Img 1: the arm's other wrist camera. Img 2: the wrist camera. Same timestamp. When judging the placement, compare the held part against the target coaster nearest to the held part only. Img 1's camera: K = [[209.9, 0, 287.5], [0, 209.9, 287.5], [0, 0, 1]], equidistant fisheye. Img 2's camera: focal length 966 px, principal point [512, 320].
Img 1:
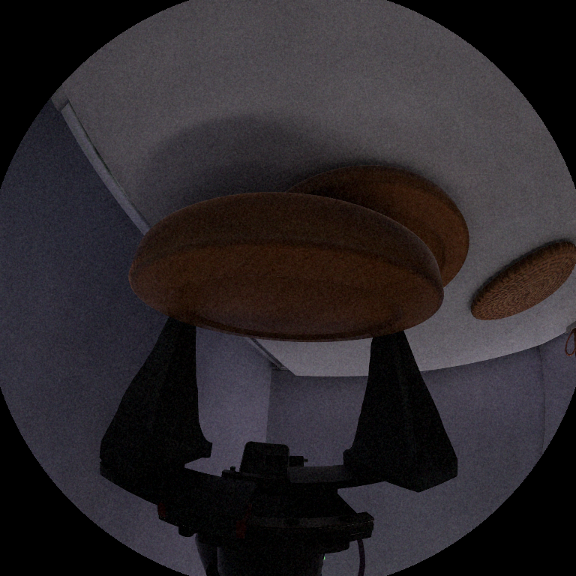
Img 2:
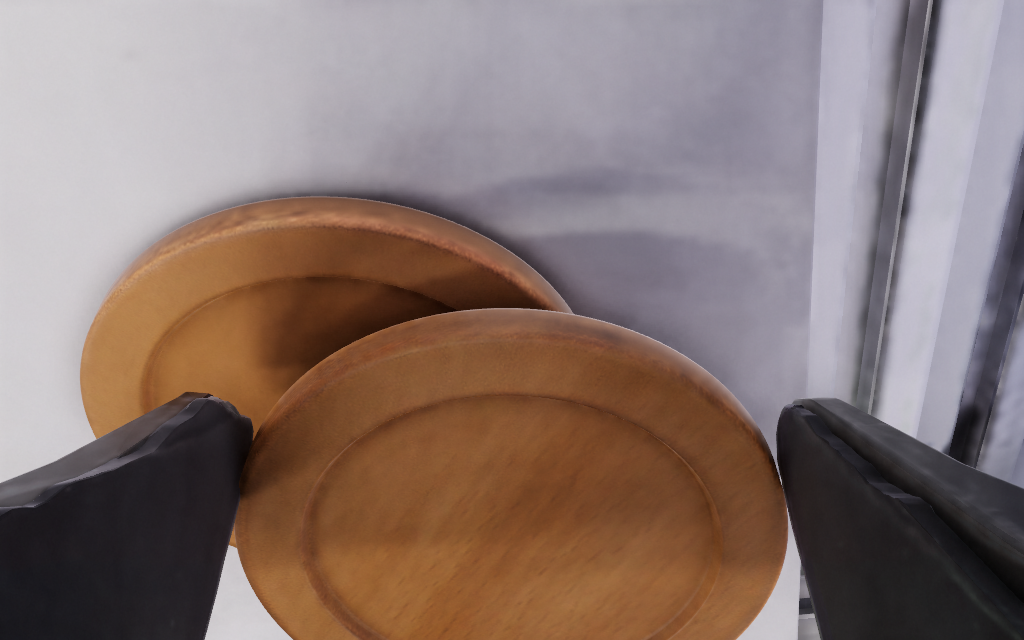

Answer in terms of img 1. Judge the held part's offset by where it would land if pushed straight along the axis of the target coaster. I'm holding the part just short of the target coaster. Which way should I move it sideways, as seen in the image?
Right.
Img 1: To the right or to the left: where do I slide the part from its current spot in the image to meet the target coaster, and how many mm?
To the right, 27.2 mm
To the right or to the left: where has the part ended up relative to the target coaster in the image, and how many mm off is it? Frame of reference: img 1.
To the left, 27.2 mm
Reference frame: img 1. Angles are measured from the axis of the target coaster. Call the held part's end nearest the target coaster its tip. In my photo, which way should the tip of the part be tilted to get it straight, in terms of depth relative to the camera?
Away from the camera
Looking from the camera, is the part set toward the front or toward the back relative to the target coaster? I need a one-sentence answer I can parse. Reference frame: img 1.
It is set toward the front.
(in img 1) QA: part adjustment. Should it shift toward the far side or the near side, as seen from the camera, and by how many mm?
Far side, 13.3 mm
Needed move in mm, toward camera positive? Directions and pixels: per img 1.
-13.3 mm
